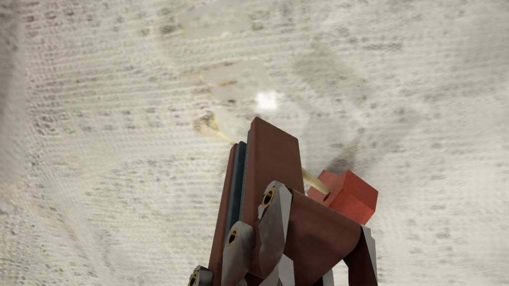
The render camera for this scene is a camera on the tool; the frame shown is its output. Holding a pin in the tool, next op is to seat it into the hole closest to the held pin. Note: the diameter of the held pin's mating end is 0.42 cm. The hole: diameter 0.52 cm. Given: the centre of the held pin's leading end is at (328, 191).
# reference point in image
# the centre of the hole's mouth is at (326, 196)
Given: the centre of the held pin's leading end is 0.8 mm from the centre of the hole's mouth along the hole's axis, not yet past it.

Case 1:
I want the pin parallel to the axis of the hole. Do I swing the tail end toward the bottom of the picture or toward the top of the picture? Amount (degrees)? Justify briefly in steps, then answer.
Leading end at (328, 191)
10 mm back along its center line: (310, 179)
If it were straight, that would be at (309, 178)
The difference has a component of 0.4 px toward the bottom of the picture
At about 2.33 px/mm, that's 0.4 / 2.33 = 0.2 mm
Its tail end leans asin(0.2 / 10) = 1° that way, so its leading end points toward the top of the picture
Answer: up, 1°
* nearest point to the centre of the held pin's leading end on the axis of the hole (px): (325, 195)
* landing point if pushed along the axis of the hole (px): (329, 193)
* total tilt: 13°
